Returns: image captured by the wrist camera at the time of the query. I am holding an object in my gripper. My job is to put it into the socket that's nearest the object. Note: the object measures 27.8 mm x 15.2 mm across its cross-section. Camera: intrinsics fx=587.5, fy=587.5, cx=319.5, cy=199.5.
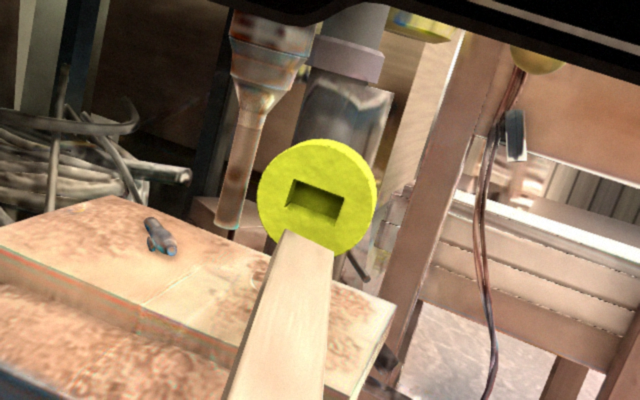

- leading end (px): [303, 252]
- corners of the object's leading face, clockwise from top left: [285, 227], [334, 251], [321, 276], [272, 253]
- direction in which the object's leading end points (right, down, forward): [0.05, -0.27, 0.96]
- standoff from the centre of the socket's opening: 34.3 mm
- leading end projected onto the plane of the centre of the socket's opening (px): [315, 234]
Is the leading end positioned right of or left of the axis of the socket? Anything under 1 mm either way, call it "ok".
ok
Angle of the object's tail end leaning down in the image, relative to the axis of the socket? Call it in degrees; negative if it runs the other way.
4.0
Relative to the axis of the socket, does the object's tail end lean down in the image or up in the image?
down
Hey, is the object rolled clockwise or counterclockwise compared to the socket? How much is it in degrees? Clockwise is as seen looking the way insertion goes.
7.5° clockwise
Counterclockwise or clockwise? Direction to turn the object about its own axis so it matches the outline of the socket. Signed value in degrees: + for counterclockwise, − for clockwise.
7.5
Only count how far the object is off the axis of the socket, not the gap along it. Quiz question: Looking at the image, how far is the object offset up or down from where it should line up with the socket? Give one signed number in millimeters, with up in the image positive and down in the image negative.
-18.4 mm
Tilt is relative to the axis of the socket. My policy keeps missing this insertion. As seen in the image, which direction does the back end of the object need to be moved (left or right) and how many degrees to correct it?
Left, 6.4 degrees
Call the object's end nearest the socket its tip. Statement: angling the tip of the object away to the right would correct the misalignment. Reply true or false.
true
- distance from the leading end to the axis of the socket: 18.4 mm
